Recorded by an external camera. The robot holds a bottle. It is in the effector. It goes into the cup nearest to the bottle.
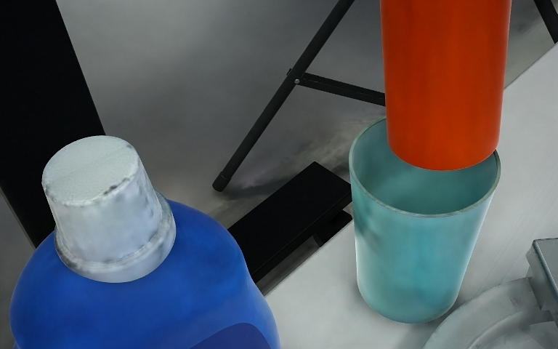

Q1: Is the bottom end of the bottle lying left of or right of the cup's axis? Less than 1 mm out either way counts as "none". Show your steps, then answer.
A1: Bottom at (442, 137), cup at (423, 159)
Gap along the axis ≈ 4.4 mm
Pushed straight in, it lands at (440, 147)
Its miss has a component of 15.2 px right
Scale that way ≈ 3.23 px/mm
Offset = 15.2 / 3.23 = 4.7 mm
Answer: Right

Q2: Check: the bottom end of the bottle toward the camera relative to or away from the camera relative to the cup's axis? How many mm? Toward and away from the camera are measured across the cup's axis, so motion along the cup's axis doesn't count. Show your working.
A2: Bottom at (442, 137), cup at (423, 159)
Gap along the axis ≈ 4.4 mm
Pushed straight in, it lands at (440, 147)
Its miss has a component of 13.7 px away from the camera
Scale that way ≈ 2.2 px/mm
Offset = 13.7 / 2.2 = 6.2 mm
Answer: Away, 6.2 mm

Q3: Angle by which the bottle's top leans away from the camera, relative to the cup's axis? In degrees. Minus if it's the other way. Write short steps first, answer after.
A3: Bottom at (442, 137)
30 mm back along its center line: (443, 53)
If it were straight, that would be at (454, 60)
The difference has a component of 6.2 px away from the camera
At about 2.11 px/mm, that's 6.2 / 2.11 = 2.9 mm
Its top leans asin(2.9 / 30) = 6° that way, so its bottom points toward the camera
Answer: 6

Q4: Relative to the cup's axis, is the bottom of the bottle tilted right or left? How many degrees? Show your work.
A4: Bottom at (442, 137)
30 mm back along its center line: (443, 53)
If it were straight, that would be at (454, 60)
The difference has a component of 11.4 px left
At about 3.62 px/mm, that's 11.4 / 3.62 = 3.1 mm
Its top leans asin(3.1 / 30) = 6° that way, so its bottom points right
Answer: Right, 6°
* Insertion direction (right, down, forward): [0.07, 0.69, 0.72]
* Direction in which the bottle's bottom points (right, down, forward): [0.14, 0.77, 0.63]
